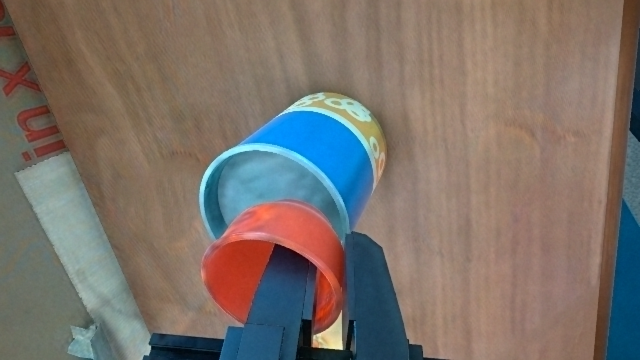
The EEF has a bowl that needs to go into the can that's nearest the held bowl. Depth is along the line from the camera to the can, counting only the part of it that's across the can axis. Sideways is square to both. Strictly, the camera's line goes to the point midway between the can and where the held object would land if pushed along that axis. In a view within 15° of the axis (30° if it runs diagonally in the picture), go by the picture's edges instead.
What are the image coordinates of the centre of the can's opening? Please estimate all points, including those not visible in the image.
(269, 221)
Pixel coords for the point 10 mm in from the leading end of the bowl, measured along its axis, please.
(289, 245)
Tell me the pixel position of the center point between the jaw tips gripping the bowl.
(332, 250)
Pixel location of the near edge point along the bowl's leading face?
(315, 204)
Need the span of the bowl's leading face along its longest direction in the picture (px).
76
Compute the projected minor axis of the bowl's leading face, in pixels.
55
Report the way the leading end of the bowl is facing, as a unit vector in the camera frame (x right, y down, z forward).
[0.24, -0.55, 0.80]
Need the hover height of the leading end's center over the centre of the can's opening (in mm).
3
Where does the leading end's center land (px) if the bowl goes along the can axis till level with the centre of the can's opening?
(300, 223)
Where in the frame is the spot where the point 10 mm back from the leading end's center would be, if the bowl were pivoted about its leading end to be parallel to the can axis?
(286, 242)
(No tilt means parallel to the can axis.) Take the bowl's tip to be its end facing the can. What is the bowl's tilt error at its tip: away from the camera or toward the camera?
The tip is off by 3° toward the camera.
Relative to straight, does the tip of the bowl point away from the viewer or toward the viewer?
toward
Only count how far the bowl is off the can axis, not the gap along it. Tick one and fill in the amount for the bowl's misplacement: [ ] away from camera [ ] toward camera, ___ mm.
Toward camera, 9 mm
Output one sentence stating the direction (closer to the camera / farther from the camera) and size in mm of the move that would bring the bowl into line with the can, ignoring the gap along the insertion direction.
Move it 9 mm farther from the camera.
